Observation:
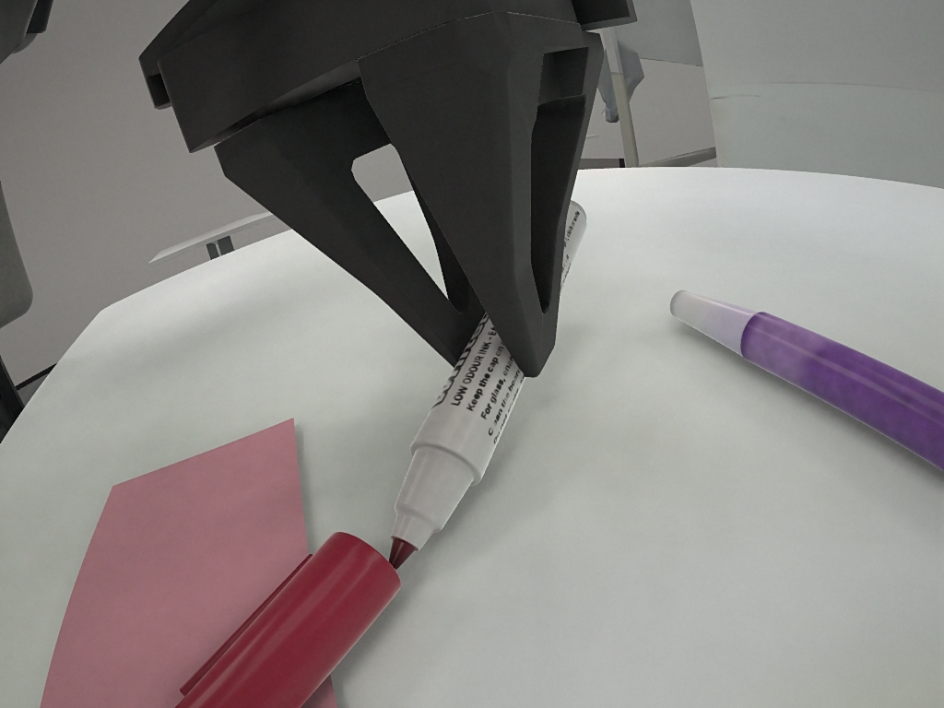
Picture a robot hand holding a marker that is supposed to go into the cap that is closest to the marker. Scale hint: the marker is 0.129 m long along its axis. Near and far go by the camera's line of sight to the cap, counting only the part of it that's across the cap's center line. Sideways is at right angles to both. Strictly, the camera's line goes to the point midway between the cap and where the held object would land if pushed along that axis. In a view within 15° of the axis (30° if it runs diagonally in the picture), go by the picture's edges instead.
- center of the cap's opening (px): (365, 562)
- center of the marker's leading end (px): (390, 571)
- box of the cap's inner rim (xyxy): [335, 534, 397, 587]
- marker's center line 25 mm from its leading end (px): (444, 465)
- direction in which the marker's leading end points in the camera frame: [-0.38, 0.70, -0.60]
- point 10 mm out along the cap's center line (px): (396, 525)
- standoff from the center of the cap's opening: 3 mm
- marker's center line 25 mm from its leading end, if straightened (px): (455, 487)
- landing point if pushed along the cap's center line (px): (381, 582)
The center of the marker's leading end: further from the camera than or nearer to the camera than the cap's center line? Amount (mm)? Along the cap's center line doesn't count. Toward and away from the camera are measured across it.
further, 3 mm
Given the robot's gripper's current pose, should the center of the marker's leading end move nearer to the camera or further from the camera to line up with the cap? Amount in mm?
nearer, 3 mm
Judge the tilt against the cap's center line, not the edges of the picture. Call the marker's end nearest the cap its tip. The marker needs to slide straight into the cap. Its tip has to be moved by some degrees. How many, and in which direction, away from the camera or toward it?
13 degrees, toward the camera.
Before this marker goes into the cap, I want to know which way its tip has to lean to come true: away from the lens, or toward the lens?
Toward the lens
